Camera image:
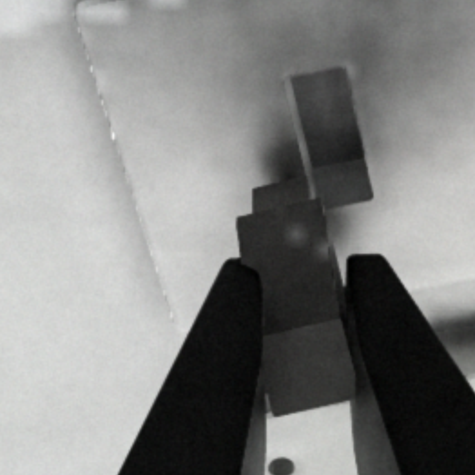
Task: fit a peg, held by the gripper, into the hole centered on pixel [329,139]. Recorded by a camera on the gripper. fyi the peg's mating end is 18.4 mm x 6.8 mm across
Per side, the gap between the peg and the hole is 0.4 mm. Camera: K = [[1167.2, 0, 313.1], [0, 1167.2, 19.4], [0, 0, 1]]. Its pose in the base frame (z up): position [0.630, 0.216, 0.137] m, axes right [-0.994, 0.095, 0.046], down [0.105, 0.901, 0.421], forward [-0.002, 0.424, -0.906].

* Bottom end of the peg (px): (297,247)
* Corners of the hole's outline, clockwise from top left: (282,76), (344,63), (374,199), (315,211)
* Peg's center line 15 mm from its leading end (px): (302,313)
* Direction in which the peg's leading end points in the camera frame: [-0.05, -0.30, 0.95]
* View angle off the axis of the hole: 31 deg
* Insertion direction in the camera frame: [-0.05, -0.42, 0.91]
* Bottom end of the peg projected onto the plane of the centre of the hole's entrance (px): (296,228)
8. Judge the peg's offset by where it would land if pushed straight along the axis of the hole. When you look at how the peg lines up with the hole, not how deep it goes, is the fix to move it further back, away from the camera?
No
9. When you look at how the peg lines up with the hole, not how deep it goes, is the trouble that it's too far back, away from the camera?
Yes
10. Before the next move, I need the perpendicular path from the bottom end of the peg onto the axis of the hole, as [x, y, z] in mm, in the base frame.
[-5.3, -12.3, 0.0]
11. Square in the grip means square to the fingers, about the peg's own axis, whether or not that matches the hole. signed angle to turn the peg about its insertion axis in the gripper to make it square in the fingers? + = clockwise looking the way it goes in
+13°
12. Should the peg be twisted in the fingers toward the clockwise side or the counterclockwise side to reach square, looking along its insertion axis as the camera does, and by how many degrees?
the clockwise side, 13 degrees
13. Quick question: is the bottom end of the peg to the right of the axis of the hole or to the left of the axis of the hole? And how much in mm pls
5.0 mm left
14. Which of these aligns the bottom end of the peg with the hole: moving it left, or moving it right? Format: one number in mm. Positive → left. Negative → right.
-5.0
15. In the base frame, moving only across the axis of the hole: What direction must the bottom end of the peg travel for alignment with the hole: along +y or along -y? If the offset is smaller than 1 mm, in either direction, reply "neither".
-y
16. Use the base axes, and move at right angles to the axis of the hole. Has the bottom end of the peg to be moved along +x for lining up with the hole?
No
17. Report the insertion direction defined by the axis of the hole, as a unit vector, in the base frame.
[0.00, 0.00, -1.00]
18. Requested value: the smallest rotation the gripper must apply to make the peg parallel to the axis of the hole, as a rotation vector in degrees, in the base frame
[-8, 1, 0]
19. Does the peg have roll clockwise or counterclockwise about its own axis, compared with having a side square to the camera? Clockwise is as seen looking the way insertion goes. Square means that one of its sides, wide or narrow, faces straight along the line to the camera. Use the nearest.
Counterclockwise
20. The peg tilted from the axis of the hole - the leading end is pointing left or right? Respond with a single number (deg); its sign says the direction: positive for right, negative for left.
-1
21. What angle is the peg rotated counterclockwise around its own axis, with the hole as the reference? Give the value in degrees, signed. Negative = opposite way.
1
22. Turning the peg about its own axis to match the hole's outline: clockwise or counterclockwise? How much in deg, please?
1 deg clockwise
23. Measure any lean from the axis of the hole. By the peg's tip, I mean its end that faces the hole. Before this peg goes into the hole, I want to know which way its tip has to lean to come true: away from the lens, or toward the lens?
Toward the lens
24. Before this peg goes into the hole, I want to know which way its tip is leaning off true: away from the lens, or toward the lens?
Away from the lens
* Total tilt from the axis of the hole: 8 deg
